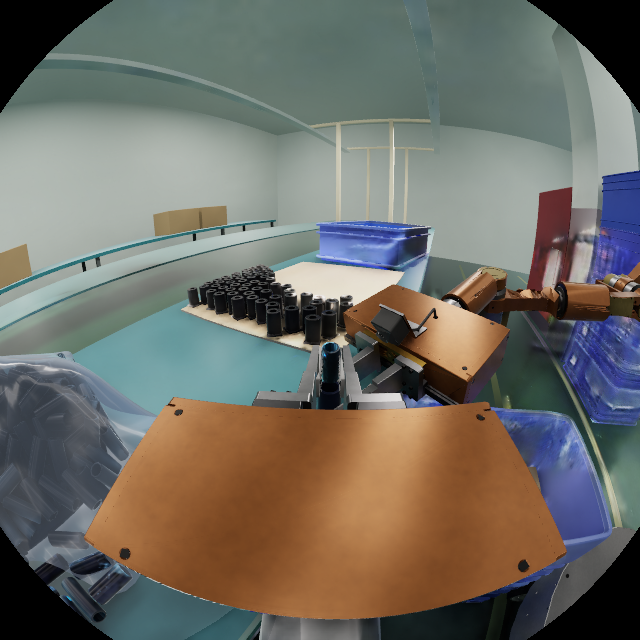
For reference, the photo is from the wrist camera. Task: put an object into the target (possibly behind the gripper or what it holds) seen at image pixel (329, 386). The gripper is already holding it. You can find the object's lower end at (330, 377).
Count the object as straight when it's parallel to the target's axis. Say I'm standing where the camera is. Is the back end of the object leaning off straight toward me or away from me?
Toward
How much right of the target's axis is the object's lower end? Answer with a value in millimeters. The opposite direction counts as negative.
0.5
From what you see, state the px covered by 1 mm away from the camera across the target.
0.8
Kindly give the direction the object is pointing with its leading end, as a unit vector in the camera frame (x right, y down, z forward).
[0.02, 0.82, 0.57]
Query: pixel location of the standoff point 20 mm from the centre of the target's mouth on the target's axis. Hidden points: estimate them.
(330, 365)
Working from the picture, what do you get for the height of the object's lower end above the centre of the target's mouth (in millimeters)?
8.8
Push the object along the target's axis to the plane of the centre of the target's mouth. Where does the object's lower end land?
(330, 386)
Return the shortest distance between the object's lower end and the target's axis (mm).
0.5
